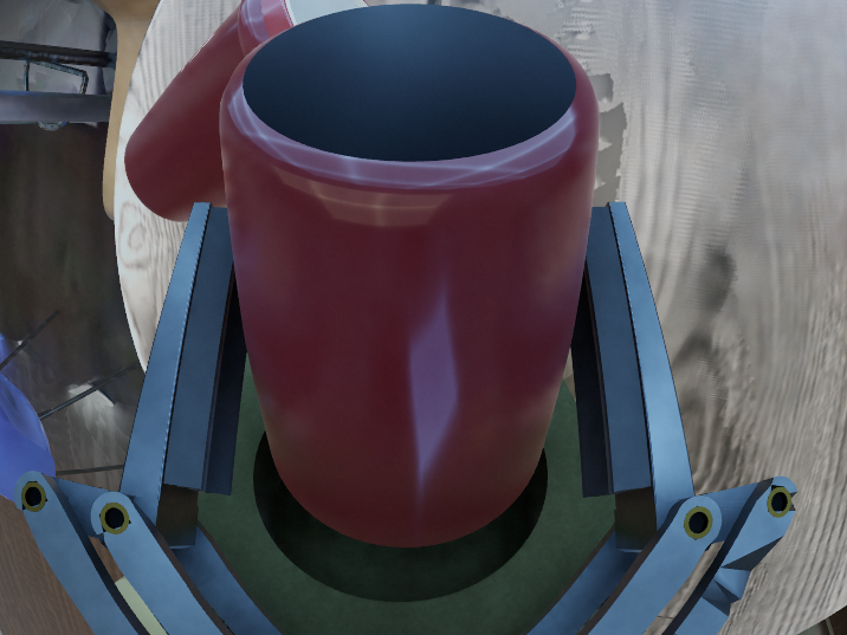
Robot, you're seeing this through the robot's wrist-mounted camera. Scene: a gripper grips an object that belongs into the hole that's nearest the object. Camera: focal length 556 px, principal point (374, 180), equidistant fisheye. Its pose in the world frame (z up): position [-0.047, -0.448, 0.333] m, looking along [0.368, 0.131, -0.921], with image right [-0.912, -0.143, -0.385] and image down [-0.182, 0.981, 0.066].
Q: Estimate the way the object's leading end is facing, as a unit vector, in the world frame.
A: [0.06, 0.84, -0.54]
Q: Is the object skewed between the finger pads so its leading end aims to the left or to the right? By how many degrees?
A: Left, 0.1 degrees
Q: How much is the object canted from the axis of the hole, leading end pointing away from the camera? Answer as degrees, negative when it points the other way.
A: 7.8
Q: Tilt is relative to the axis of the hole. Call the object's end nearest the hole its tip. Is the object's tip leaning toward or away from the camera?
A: It's leaning away from the camera.
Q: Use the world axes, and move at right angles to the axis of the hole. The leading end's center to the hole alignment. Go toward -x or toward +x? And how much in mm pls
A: -x, 3.0 mm
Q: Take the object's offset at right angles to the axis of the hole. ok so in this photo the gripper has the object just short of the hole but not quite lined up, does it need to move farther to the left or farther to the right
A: farther to the left
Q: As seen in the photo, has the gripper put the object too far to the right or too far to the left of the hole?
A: It has put it too far to the right.
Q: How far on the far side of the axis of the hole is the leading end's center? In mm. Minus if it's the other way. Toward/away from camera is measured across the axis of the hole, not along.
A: 12.5
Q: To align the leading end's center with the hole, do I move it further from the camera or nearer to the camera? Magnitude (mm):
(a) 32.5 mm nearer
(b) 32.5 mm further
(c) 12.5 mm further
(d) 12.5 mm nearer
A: d
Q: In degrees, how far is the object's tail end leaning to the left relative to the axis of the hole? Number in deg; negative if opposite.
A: -0.2
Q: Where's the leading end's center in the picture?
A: (406, 413)
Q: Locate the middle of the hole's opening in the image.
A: (400, 463)
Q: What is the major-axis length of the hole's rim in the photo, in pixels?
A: 294 px
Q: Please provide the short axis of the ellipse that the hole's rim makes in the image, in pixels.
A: 245 px
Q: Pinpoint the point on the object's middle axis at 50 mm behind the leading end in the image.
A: (408, 314)
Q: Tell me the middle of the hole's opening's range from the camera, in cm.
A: 17.2 cm
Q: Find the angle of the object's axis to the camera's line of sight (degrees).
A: 27.1 degrees
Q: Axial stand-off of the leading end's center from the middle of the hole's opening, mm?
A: 8.9 mm
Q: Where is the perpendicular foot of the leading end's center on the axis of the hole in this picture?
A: (400, 448)
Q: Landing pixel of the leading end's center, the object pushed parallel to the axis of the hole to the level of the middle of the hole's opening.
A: (406, 429)
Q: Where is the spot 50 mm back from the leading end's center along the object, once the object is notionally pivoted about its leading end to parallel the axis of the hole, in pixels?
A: (407, 293)
